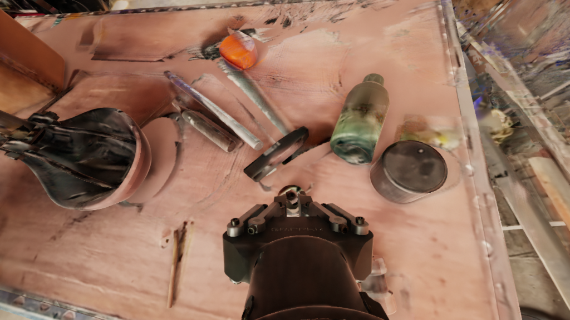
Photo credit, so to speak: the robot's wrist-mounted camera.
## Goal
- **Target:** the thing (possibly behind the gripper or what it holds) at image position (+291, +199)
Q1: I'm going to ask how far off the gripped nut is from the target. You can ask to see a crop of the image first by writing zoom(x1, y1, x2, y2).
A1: zoom(240, 150, 340, 250)
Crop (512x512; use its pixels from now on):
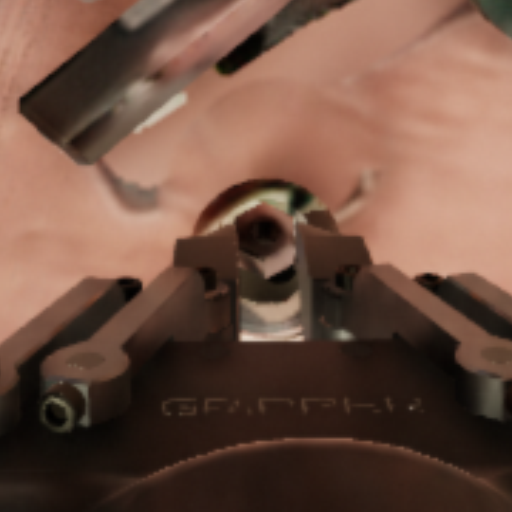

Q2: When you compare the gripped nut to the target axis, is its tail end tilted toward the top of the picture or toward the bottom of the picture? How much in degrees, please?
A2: 14.9 deg up

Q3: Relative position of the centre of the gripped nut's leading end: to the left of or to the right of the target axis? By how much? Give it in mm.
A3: 0.1 mm left

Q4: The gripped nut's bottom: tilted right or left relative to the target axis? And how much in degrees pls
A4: 5.6 deg left
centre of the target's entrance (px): (264, 252)
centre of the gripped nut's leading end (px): (263, 250)
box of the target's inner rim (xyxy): [213, 201, 317, 305]
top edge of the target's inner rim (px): (264, 200)
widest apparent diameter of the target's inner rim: 105 px
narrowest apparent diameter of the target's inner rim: 103 px
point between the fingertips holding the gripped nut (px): (263, 228)
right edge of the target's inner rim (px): (317, 250)
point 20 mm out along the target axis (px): (257, 232)
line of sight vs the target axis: 13.4 deg
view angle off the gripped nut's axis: 27.8 deg
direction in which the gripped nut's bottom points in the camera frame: [0.01, 0.63, 0.77]
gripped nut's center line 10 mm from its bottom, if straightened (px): (260, 240)
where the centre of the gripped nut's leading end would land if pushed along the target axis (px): (264, 252)
